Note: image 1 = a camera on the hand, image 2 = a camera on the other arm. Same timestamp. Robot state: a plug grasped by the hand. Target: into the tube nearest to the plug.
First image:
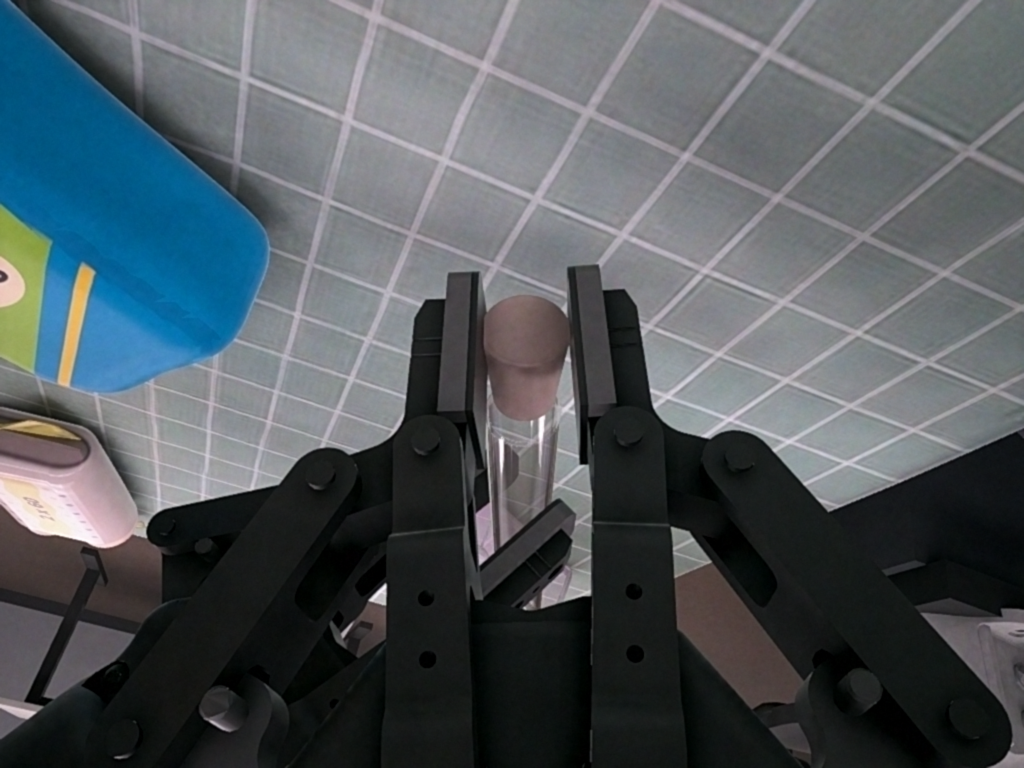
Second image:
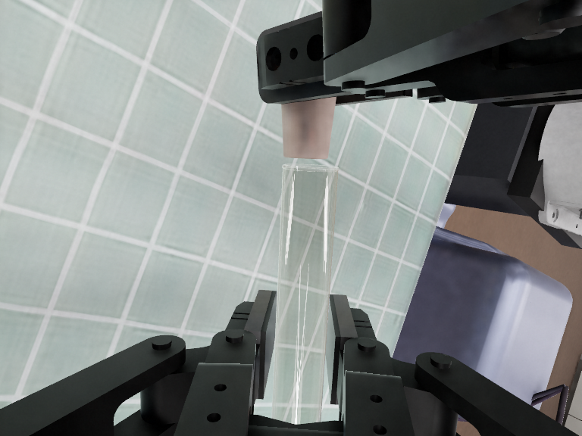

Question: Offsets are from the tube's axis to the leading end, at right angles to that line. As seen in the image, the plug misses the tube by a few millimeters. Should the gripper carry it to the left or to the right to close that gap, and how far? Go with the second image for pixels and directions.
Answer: To the right, 1.8 mm
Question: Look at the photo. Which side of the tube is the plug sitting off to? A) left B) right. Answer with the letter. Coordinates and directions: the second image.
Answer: A
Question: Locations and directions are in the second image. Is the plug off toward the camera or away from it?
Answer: away
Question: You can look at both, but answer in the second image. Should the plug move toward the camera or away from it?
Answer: toward
